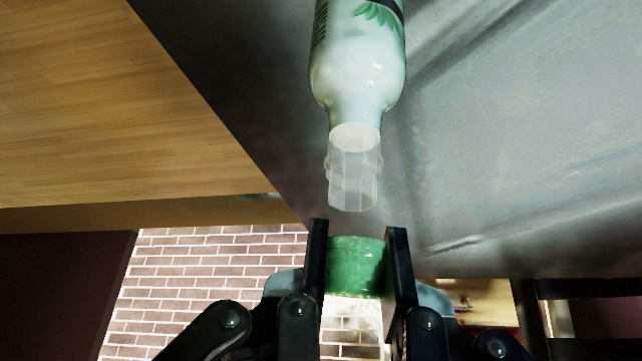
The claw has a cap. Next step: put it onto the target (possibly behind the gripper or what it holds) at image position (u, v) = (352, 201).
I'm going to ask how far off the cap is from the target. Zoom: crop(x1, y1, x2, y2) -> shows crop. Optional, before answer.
crop(280, 150, 460, 330)
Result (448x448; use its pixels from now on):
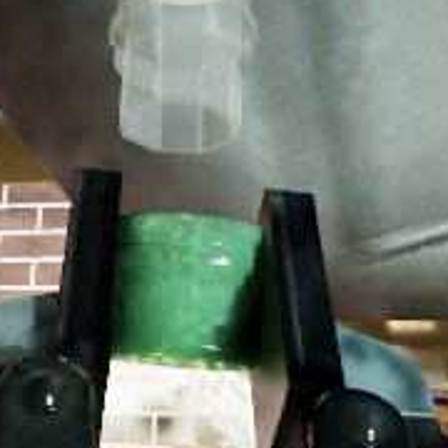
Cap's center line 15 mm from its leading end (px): (180, 330)
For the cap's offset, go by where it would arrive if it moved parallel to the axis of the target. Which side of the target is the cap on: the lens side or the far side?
the lens side
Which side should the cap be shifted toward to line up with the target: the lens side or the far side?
the far side
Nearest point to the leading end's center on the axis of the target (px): (175, 234)
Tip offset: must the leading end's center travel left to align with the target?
Yes
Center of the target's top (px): (179, 127)
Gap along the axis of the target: 18 mm
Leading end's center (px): (186, 229)
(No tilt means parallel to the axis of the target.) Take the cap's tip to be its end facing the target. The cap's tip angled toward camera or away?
toward
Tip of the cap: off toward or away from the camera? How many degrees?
Toward, 10.2°
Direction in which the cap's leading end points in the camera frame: [0.08, -0.94, 0.32]
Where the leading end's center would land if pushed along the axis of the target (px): (189, 121)
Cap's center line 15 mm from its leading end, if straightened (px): (183, 327)
